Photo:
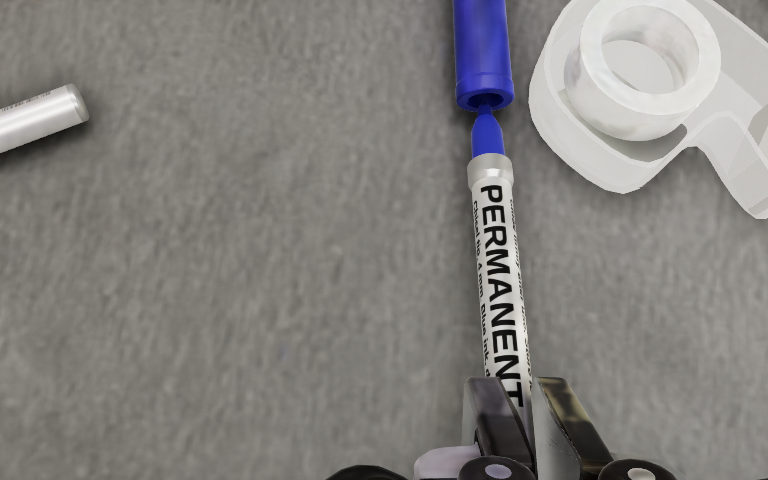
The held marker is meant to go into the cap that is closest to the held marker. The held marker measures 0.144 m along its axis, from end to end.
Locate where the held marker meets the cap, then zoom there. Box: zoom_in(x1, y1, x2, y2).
zoom_in(380, 70, 550, 240)
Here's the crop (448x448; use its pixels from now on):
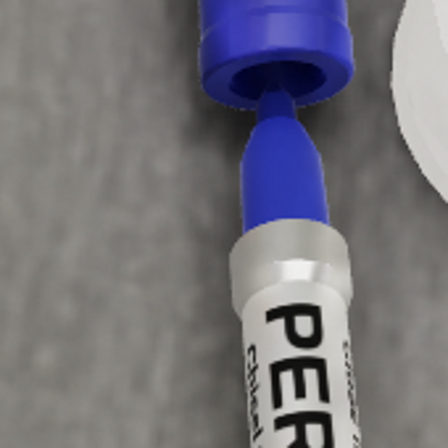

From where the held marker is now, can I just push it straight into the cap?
No. Tilt the held marker's back end 20° farther from the camera, pivoting on its leading end. Then guide it straight in.
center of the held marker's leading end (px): (273, 85)
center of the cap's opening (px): (277, 81)
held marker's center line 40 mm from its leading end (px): (301, 398)
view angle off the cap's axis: 66°
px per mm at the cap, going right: 9.7

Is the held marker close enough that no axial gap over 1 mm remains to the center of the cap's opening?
yes
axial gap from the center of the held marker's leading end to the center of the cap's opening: 0 mm
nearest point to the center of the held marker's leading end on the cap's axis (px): (277, 85)
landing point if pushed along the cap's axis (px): (273, 81)
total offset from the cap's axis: 0 mm
